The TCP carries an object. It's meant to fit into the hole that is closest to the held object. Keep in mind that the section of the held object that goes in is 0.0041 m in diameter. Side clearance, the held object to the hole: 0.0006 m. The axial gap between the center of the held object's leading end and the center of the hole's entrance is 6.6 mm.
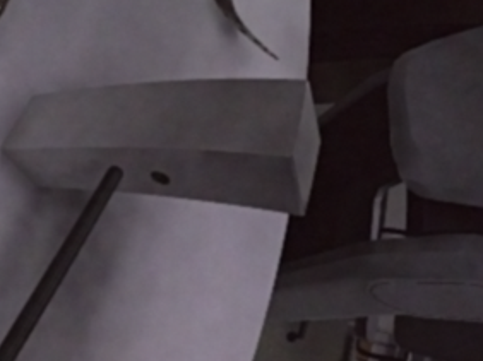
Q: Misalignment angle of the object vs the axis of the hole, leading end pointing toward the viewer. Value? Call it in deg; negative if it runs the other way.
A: 0
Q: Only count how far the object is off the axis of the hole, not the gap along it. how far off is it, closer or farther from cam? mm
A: closer, 6.2 mm
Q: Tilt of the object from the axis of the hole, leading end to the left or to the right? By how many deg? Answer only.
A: right, 4 degrees
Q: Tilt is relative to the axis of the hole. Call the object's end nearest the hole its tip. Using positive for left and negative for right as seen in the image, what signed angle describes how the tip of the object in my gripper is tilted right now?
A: -4°
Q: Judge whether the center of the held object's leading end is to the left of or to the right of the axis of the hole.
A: left
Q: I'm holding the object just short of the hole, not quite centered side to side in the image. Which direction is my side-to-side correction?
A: Rightward.
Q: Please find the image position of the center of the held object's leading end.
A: (117, 168)
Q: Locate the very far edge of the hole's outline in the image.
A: (157, 182)
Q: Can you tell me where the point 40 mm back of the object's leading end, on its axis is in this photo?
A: (31, 313)
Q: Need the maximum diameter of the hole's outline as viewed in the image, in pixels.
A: 21 px
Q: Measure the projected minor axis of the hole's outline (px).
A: 11 px
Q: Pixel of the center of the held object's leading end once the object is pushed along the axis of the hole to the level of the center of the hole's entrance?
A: (128, 147)
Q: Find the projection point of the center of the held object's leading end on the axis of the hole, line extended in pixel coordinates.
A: (151, 198)
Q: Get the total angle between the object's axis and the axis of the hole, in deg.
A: 4 degrees
